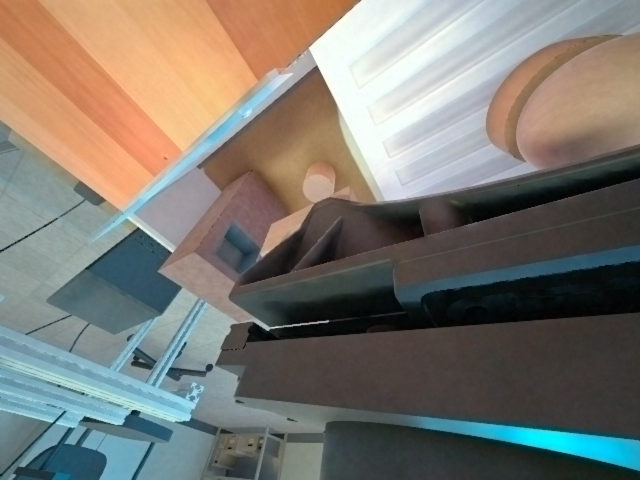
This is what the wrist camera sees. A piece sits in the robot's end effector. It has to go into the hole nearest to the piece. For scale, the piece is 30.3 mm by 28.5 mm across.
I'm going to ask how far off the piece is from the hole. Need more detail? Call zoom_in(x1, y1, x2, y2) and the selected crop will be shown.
zoom_in(170, 200, 330, 360)
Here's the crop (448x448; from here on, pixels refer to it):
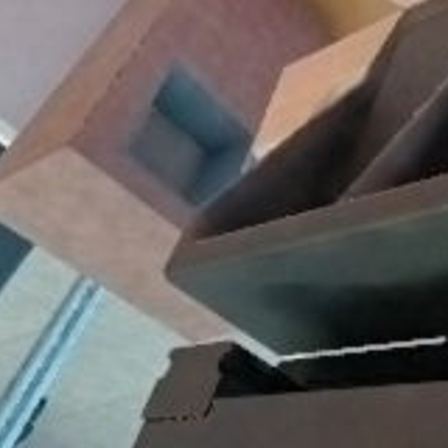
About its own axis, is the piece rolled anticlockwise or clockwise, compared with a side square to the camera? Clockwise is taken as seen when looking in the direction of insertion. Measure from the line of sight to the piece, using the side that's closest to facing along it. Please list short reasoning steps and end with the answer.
Across its leading end, its midline runs from [267, 106] to [339, 180]
Square to the camera, that would run from [282, 92] to [328, 198]
So it's rolled about 34° anticlockwise
=> Anticlockwise
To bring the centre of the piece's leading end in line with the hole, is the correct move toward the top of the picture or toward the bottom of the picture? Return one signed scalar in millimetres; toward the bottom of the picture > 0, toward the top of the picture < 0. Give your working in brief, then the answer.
Leading end at [305, 145], hole at [196, 143]
Gap along the axis ≈ 32.0 mm
Pushed straight in, it lands at [211, 185]
Its miss has a component of 44.4 px toward the bottom of the picture
Scale that way ≈ 3.76 px/mm
Offset = 44.4 / 3.76 = 11.8 mm
=> -11.8
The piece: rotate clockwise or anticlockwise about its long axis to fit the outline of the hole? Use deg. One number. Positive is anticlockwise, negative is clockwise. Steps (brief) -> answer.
Across its leading end, its midline runs from [267, 106] to [339, 180]
Matched to the hole, that would run from [267, 106] to [339, 180]
So it's rolled about 0°
=> 0
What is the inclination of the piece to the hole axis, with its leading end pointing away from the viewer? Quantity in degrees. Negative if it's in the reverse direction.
0
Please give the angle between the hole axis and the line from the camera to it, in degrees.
47°
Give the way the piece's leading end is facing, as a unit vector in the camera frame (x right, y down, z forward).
[-0.85, 0.35, 0.38]
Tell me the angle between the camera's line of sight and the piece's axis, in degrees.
56°
